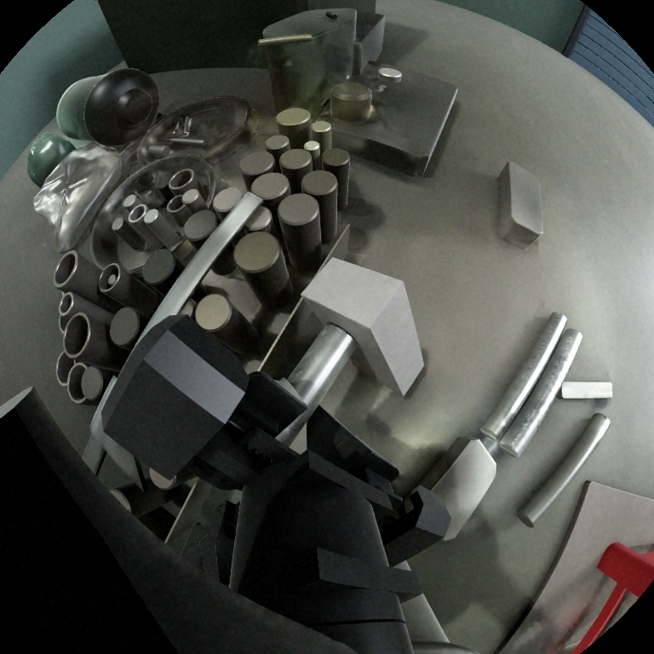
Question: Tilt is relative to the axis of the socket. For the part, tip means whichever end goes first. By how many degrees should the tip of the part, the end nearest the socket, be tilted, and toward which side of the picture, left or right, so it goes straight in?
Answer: 3° to the right
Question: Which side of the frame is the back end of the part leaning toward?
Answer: Right
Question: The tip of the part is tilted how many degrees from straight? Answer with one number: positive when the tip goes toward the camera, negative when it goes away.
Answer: -8°
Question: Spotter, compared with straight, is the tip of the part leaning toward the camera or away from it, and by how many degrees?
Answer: Away from the camera, 8°
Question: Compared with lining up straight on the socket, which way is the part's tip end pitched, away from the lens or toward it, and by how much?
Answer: Away from the lens, 8°
